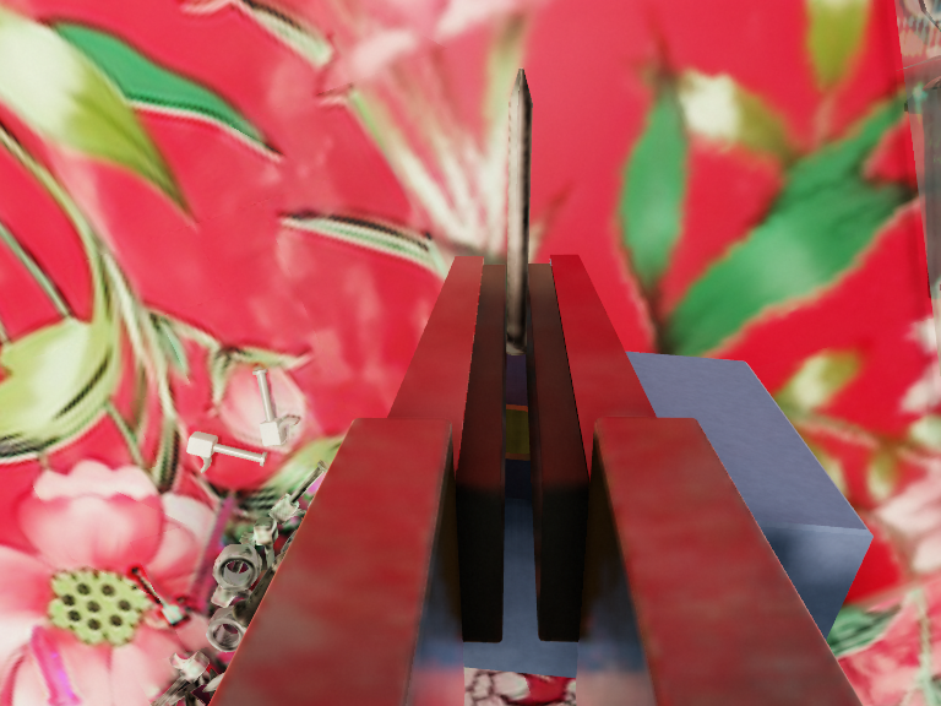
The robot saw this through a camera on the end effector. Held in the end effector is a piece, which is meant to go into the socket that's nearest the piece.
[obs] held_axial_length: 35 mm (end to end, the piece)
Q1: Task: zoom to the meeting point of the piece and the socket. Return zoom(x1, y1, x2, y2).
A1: zoom(260, 110, 720, 570)
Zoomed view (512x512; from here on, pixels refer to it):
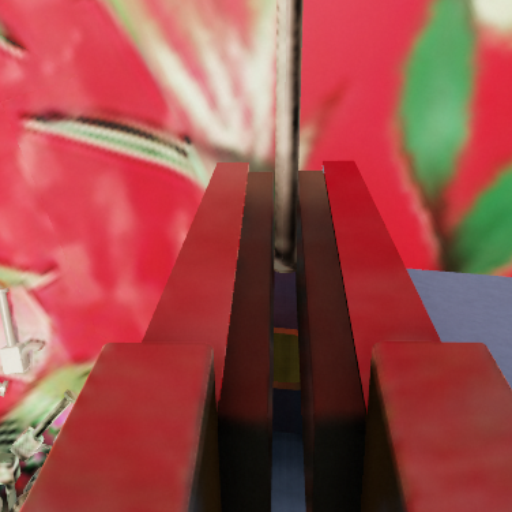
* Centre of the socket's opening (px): x=282, y=356
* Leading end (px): x=285, y=264
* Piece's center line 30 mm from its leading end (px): x=289, y=4
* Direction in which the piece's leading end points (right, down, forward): [0.02, 0.84, 0.54]
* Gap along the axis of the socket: 7.9 mm
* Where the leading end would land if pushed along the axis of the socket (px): x=279, y=319
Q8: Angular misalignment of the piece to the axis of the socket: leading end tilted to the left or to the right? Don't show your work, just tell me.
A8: Right
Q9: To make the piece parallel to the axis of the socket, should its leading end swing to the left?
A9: Yes
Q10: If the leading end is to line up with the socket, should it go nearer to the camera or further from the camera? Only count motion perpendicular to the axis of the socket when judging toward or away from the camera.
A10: Nearer
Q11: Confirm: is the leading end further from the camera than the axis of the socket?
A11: Yes
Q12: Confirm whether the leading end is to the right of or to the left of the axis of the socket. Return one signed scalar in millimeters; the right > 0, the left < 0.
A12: -0.8
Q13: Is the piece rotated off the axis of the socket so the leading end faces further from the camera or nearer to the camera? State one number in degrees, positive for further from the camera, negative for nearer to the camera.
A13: +7
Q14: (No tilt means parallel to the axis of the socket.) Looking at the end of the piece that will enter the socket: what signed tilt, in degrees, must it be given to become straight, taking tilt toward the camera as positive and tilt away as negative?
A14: 7°
